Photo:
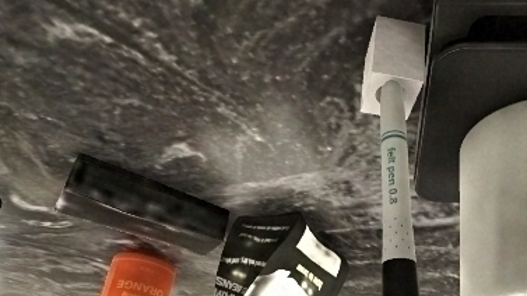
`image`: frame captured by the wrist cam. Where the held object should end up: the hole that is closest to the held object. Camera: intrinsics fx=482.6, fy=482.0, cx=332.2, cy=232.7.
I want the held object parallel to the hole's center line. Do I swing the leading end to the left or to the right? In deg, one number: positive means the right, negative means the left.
+5
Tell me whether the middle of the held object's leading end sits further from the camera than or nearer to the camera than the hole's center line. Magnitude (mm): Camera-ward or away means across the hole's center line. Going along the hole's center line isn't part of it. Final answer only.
8.4 mm nearer
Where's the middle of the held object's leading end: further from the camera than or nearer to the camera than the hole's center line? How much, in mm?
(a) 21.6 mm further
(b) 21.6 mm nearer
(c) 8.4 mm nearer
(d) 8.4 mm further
c
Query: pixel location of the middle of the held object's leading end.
(391, 83)
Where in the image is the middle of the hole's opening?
(391, 95)
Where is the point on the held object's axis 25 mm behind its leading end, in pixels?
(393, 129)
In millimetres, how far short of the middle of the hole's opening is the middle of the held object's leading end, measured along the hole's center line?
1.0 mm
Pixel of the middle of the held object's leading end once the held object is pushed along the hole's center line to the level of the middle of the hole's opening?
(391, 82)
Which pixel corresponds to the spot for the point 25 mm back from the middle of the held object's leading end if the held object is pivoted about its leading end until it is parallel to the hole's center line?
(388, 128)
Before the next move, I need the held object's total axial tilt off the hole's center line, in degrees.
5
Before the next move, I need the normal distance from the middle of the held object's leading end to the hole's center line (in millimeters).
8.4
